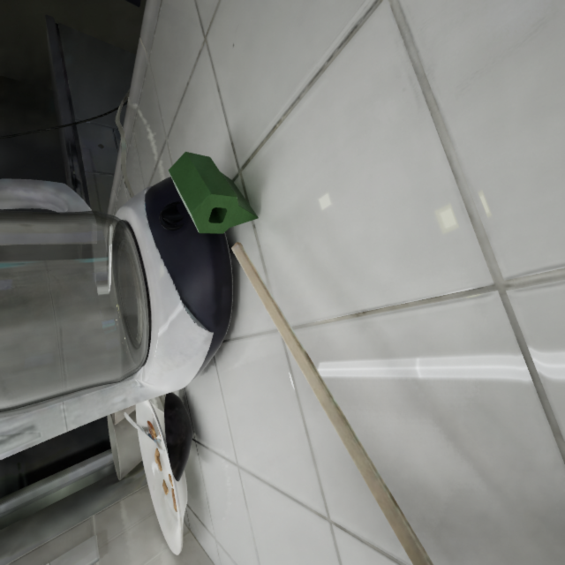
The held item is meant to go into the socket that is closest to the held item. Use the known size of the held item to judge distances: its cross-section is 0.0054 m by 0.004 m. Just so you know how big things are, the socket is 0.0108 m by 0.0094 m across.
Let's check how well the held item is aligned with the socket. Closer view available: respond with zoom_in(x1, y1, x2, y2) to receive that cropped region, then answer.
zoom_in(180, 200, 290, 310)
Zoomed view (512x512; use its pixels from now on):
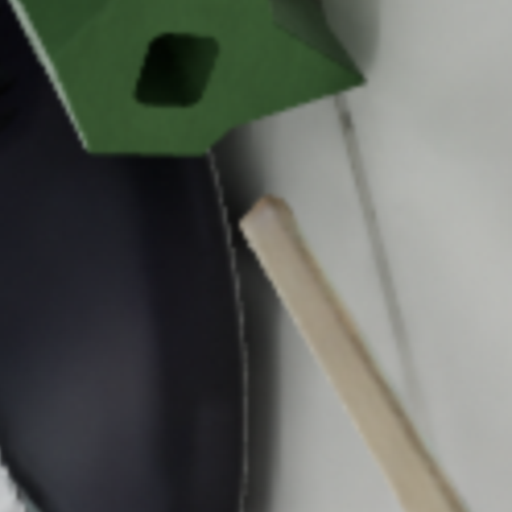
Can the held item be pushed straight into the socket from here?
Not yet. Roll the held item 22° counterclockwise, as seen from its back end. Then guide it straight in.
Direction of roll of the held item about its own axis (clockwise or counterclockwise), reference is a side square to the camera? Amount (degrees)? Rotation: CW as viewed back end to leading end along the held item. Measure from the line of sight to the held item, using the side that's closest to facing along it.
Unclear from this view: probably between 11° counterclockwise and 40° counterclockwise. A closer look or another angle would help.
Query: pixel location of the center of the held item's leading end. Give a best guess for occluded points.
[263, 214]
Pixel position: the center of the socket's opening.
[176, 71]
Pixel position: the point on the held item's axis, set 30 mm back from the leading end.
[380, 414]
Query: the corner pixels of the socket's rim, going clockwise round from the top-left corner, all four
[153, 31], [224, 37], [198, 107], [129, 104]
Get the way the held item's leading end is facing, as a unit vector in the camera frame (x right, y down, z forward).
[-0.48, -0.75, 0.46]
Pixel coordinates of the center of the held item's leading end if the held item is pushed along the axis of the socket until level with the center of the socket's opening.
[178, 72]
